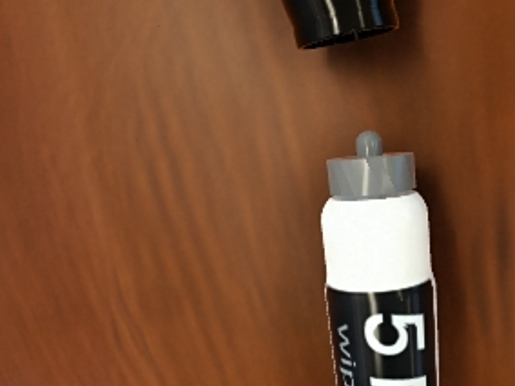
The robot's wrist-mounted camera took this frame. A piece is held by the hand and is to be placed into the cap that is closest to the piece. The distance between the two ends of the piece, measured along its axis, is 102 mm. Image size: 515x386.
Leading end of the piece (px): [368, 130]
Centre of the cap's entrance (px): [348, 37]
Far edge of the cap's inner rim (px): [349, 41]
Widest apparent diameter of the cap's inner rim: 94 px
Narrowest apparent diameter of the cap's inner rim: 8 px
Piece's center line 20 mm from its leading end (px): [378, 258]
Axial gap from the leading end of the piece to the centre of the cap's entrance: 15 mm
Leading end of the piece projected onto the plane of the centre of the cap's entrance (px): [345, 37]
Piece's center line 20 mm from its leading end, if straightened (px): [395, 252]
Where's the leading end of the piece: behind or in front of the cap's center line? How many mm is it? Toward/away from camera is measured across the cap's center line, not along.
Hard to tell from this view: somewhere between 9 mm in front and 4 mm behind. I'd look again from closer, or from another side.
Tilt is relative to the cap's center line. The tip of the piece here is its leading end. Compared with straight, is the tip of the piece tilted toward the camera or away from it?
The tip is tilted 5° away from the camera.
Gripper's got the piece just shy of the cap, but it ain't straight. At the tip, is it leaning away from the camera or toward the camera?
Away
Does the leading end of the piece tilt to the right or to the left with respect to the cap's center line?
Right
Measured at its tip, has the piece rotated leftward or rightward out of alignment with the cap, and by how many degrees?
Rightward, 8°
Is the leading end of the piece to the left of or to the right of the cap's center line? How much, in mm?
0 mm
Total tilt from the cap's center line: 10°
